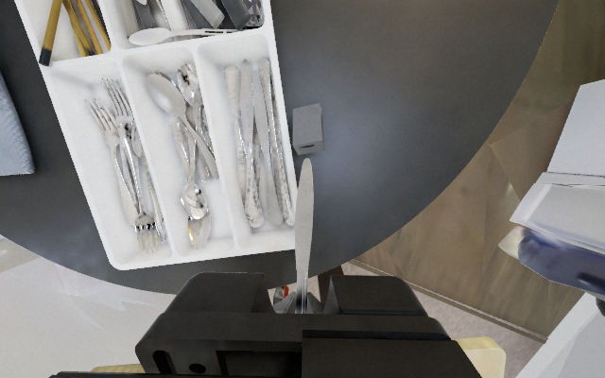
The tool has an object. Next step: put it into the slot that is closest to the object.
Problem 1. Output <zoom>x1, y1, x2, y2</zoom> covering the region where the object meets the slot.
<zoom>240, 130, 340, 230</zoom>
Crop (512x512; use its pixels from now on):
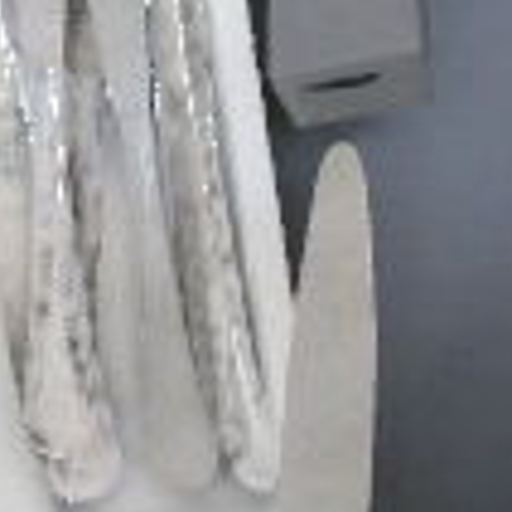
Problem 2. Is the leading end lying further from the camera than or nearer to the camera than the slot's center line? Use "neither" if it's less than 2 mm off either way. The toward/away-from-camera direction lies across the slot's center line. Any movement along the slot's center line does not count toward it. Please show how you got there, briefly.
Leading end at x=341, y=143, slot at x=339, y=84
Gap along the axis ≈ 18.8 mm
Pushed straight in, it lands at x=339, y=69
Its miss has a component of 15.0 px nearer to the camera
Scale that way ≈ 2.67 px/mm
Offset = 15.0 / 2.67 = 5.6 mm
Answer: nearer
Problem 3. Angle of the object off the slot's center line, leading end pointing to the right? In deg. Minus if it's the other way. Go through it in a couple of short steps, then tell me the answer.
Leading end at x=341, y=143
50 mm back along its center line: x=333, y=367
If it were straight, that would be at x=348, y=368
The difference has a component of 14.4 px to the left
At about 5.15 px/mm, that's 14.4 / 5.15 = 2.8 mm
Its back end leans asin(2.8 / 50) = 3° that way, so its leading end points to the right
Answer: 3
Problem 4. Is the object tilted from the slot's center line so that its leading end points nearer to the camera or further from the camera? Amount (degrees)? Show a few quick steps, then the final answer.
If it were straight, the object would be seen about 59° from end-on
It's seen about 58° from end-on
Its back end leans 59 - 58 = 1° nearer to the camera, so its leading end points further from the camera
Answer: 1° further
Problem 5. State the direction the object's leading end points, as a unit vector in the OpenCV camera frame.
[0.04, -0.93, 0.37]
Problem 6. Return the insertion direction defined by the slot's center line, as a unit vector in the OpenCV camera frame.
[-0.02, -0.93, 0.37]
